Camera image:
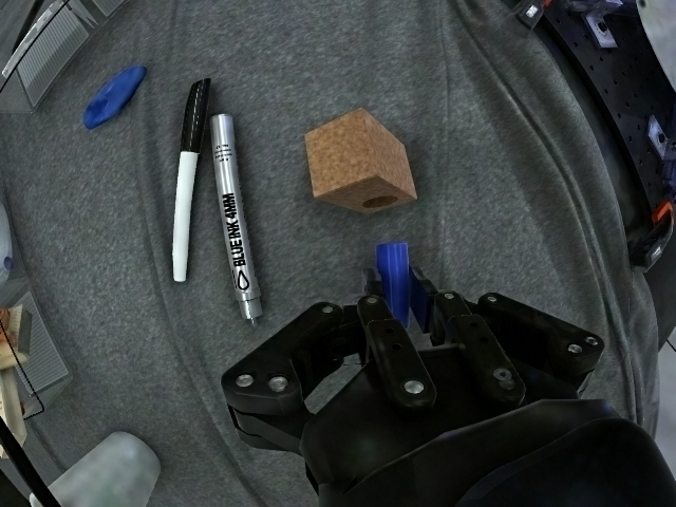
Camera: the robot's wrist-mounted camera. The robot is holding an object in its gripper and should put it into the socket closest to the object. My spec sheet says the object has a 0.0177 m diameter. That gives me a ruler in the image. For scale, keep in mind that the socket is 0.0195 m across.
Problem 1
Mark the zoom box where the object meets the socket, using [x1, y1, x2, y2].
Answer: [290, 190, 450, 350]
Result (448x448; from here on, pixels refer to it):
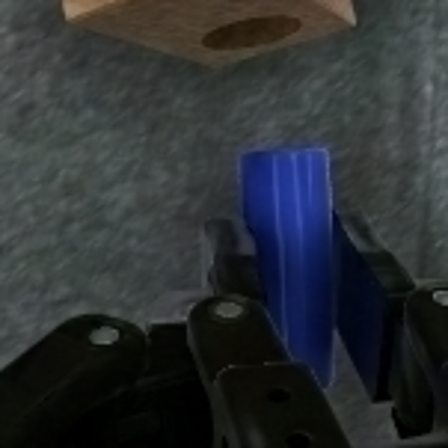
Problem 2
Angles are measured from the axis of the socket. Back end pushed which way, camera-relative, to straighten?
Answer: Toward the camera.
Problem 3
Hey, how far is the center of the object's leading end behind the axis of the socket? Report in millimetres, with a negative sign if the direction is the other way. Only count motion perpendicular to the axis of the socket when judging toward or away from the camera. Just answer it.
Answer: +8.8
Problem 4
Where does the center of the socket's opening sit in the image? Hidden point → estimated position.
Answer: [251, 33]
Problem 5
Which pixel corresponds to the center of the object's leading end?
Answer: [283, 150]
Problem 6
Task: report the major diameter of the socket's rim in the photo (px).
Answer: 102 px
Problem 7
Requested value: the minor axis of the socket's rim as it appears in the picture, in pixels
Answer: 28 px
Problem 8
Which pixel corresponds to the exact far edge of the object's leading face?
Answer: [283, 150]
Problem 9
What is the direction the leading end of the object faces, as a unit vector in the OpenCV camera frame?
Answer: [-0.05, -1.00, -0.02]
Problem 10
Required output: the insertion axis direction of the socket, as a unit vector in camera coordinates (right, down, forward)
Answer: [-0.16, -0.98, 0.14]
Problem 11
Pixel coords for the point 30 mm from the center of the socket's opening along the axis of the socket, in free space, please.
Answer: [282, 189]
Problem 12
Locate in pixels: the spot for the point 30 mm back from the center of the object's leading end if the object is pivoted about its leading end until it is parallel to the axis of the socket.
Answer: [310, 303]
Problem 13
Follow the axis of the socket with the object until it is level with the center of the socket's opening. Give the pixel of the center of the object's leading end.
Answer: [262, 43]
